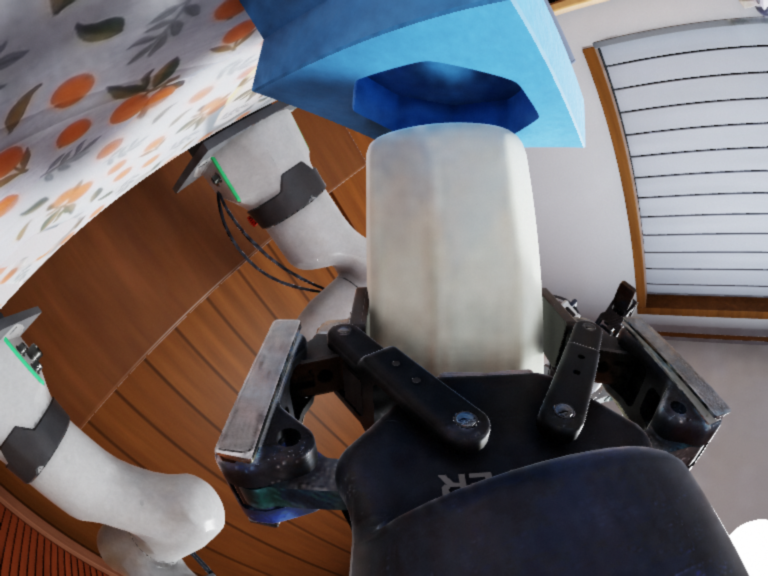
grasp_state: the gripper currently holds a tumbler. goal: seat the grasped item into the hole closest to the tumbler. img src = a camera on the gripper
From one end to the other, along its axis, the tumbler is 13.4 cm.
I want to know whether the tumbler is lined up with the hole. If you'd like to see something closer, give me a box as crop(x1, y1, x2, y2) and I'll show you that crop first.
crop(190, 20, 640, 470)
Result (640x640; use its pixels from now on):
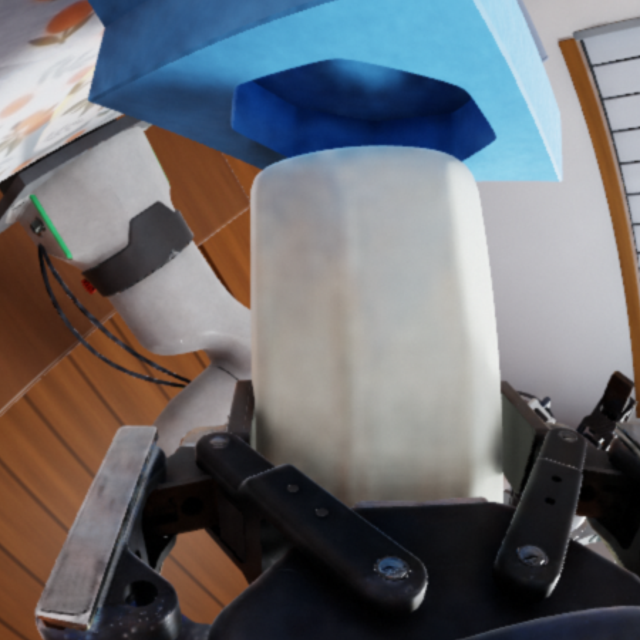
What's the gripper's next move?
Swing the tumbler's rear end 9° left and 7° closer to the camera, pivoting on its leading end. Shift the tumbler 1 mm left and 19 mm closer to the camera. Then slide it straight in.
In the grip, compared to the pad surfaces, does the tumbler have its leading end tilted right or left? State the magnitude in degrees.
4° left
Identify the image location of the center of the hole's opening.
[360, 128]
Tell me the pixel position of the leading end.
[359, 170]
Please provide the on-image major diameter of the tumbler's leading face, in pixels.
212
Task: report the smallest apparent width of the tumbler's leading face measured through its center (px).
45
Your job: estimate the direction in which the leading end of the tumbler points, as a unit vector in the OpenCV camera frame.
[-0.08, -0.98, -0.20]
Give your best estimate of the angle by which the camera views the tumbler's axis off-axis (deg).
78
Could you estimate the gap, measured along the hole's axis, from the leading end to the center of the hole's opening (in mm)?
6
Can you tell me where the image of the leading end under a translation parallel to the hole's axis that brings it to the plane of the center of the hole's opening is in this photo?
[361, 152]
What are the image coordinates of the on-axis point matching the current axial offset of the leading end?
[358, 147]
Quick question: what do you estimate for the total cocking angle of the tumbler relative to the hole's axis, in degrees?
11
